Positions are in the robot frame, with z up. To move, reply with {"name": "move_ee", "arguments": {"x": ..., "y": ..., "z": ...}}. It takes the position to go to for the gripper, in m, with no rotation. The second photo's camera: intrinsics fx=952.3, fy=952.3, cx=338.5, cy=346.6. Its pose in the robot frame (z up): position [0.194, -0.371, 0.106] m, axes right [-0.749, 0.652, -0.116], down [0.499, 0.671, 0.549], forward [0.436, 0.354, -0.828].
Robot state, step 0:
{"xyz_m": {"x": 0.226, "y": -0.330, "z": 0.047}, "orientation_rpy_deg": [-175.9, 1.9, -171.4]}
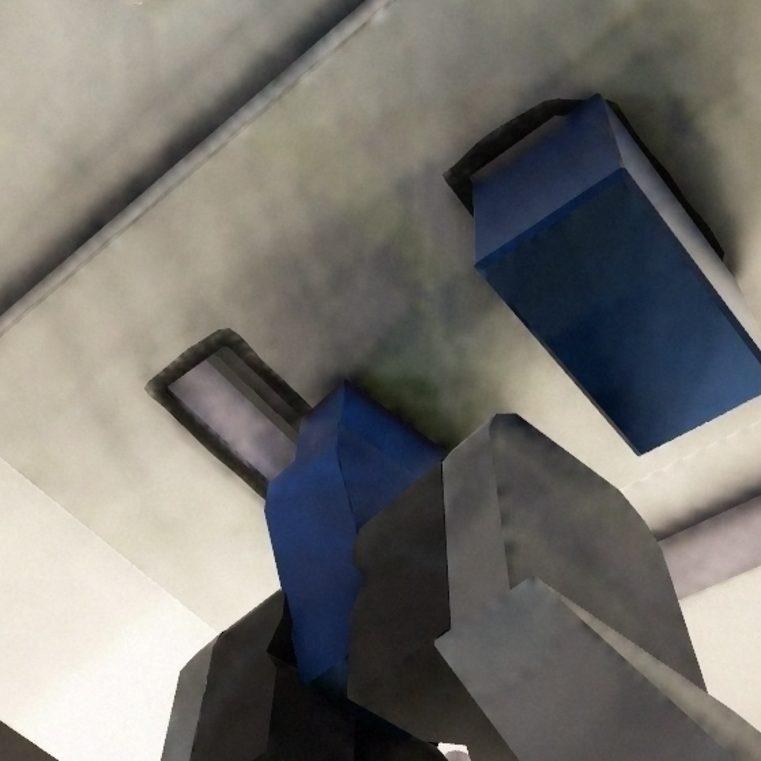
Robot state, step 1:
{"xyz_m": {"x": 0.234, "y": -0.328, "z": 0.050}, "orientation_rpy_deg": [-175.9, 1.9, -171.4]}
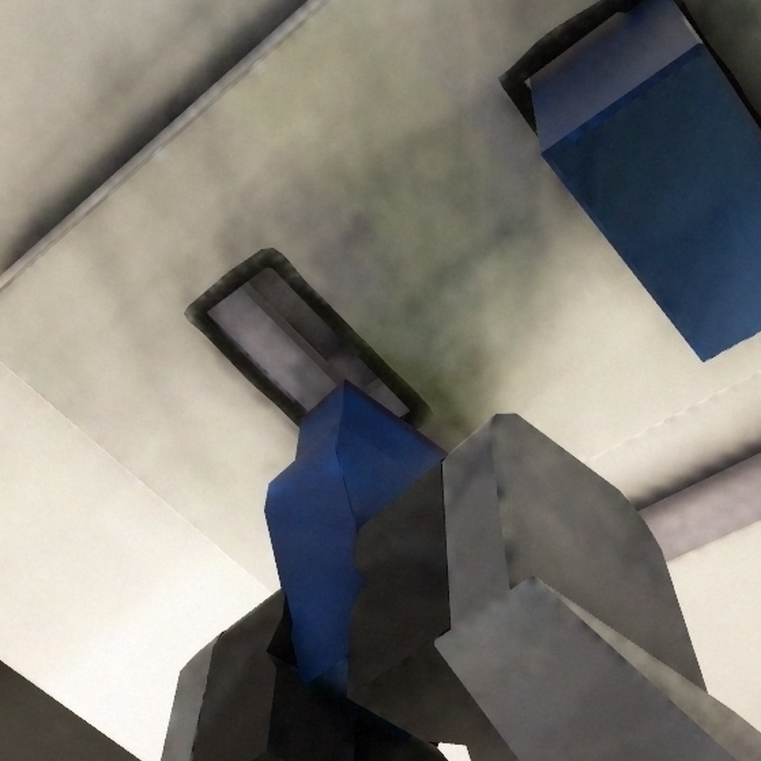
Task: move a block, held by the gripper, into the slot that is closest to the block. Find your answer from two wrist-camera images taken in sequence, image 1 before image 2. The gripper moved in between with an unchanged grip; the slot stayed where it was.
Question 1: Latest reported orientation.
[-175.9, 1.9, -171.4]
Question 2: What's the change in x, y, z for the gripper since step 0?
{"x": 0.008, "y": 0.002, "z": 0.003}
